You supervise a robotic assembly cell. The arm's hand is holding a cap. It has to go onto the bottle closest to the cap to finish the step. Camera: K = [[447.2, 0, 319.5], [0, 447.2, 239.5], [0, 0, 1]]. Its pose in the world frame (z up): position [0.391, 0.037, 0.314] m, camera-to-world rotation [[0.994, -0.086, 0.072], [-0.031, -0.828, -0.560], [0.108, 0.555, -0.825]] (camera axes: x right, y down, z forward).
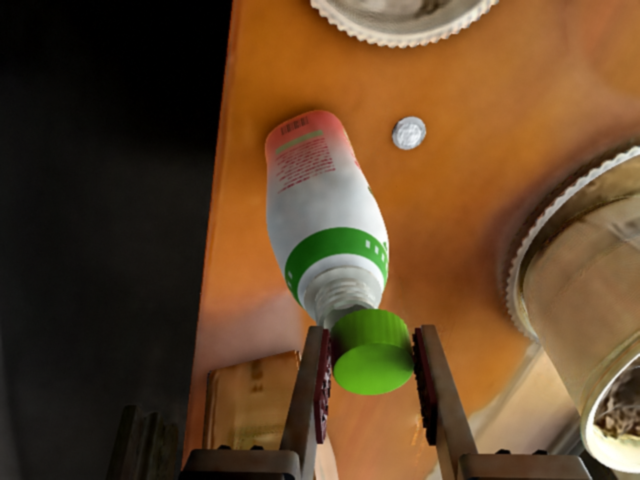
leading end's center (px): [368, 337]
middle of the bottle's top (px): [348, 322]
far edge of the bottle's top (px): [353, 343]
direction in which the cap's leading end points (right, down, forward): [-0.04, -0.58, 0.81]
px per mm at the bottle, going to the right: 2.4
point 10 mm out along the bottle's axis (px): [352, 340]
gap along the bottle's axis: 8.2 mm
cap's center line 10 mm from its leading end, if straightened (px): [373, 356]
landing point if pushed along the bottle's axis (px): [364, 322]

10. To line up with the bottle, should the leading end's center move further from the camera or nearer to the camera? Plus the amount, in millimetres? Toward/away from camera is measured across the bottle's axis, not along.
2.0 mm nearer

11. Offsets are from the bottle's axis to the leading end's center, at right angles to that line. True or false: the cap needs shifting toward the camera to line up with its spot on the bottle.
True

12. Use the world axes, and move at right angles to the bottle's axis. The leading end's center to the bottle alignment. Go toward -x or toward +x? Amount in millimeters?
6.5 mm -x

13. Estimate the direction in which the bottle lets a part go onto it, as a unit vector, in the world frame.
[0.00, 0.00, -1.00]

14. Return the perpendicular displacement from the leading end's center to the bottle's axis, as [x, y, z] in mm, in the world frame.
[-6.5, 0.7, 0.0]

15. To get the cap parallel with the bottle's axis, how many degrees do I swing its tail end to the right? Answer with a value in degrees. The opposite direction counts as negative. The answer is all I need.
4

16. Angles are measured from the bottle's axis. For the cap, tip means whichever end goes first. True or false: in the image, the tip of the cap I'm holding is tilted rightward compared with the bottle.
True

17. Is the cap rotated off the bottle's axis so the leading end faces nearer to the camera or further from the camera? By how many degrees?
1° nearer
